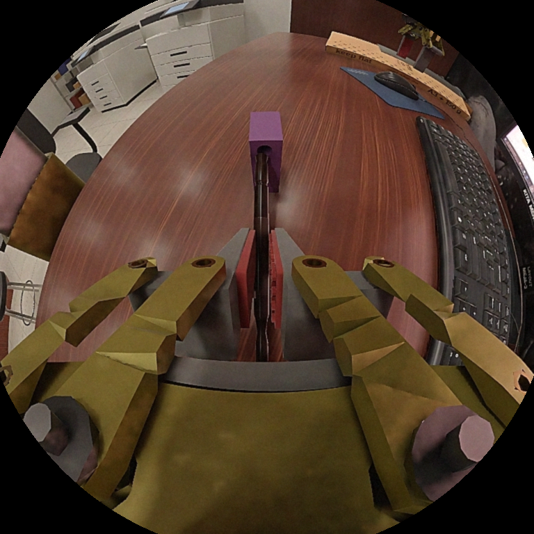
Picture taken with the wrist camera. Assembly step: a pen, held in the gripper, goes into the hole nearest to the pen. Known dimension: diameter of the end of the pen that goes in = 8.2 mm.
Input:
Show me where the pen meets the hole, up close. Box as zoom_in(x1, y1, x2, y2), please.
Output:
zoom_in(220, 130, 320, 230)
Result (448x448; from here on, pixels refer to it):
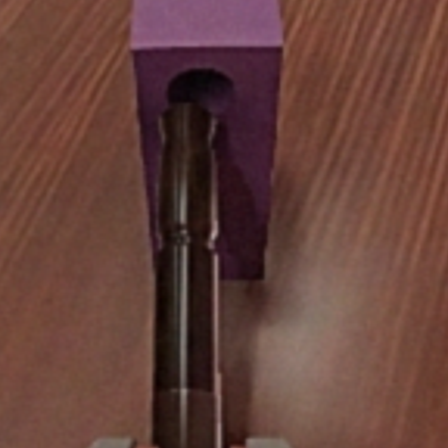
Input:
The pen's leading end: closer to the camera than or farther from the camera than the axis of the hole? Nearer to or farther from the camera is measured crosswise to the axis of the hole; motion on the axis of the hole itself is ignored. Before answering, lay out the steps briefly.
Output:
Leading end at x=187, y=114, hole at x=201, y=93
Gap along the axis ≈ 1.6 mm
Pushed straight in, it lands at x=187, y=107
Its miss has a component of 14.2 px farther from the camera
Scale that way ≈ 4.81 px/mm
Offset = 14.2 / 4.81 = 3.0 mm
Final answer: farther
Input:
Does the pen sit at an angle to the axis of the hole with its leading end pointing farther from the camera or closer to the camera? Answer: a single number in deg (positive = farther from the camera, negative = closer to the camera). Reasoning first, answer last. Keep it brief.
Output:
Leading end at x=187, y=114
50 mm back along its center line: x=185, y=440
If it were straight, that would be at x=191, y=408
The difference has a component of 41.2 px farther from the camera
At about 3.6 px/mm, that's 41.2 / 3.6 = 11.4 mm
Its rear end leans asin(11.4 / 50) = 13° that way, so its leading end points closer to the camera
Final answer: -13
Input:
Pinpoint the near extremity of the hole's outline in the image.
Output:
x=200, y=67
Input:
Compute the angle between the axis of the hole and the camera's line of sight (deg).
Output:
42°
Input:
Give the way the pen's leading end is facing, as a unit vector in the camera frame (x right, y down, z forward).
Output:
[0.00, -1.00, 0.02]
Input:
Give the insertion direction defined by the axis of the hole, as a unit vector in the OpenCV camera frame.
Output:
[-0.02, -0.97, 0.25]
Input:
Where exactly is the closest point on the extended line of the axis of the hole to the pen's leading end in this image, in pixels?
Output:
x=201, y=100
